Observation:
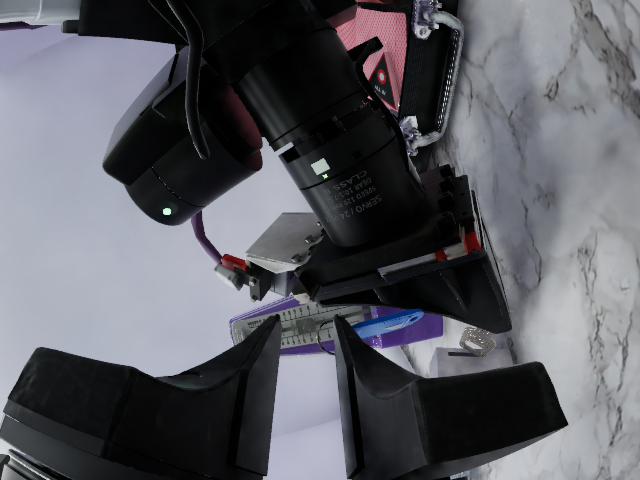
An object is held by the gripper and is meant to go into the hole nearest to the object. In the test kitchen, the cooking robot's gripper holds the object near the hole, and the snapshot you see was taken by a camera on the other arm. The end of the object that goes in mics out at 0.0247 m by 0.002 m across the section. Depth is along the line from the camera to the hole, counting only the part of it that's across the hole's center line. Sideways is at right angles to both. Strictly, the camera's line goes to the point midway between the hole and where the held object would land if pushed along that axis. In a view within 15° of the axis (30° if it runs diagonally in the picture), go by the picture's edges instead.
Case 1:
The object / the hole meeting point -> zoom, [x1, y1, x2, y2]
[440, 290, 540, 390]
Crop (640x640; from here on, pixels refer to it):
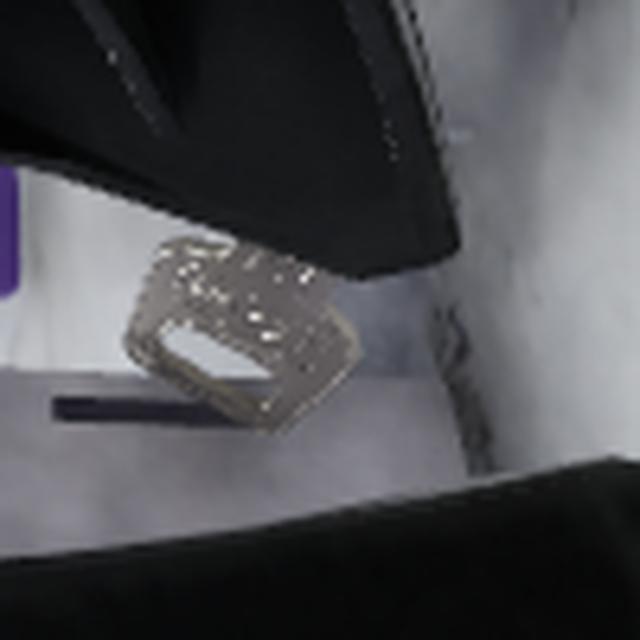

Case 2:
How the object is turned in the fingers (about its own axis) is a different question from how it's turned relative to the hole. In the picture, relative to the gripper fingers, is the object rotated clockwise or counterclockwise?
It's rotated clockwise.

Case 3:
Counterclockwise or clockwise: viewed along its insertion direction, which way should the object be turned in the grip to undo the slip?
It should be turned counterclockwise in the grip.

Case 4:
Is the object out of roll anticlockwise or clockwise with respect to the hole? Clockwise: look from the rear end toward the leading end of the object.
Clockwise

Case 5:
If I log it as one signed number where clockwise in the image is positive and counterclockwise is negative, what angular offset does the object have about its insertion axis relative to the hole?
29°

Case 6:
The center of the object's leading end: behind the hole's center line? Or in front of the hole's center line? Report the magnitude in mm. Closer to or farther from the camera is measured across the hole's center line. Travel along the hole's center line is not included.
2.7 mm behind

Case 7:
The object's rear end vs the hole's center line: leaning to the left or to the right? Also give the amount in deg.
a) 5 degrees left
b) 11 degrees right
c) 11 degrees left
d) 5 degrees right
d
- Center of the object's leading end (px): [198, 393]
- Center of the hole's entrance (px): [161, 412]
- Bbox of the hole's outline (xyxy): [51, 395, 269, 428]
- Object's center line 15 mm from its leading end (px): [252, 313]
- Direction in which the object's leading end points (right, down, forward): [-0.05, 0.81, 0.59]
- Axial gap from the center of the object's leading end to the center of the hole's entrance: 2.5 mm
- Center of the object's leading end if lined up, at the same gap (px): [168, 399]
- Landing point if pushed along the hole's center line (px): [191, 406]
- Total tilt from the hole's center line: 6 degrees
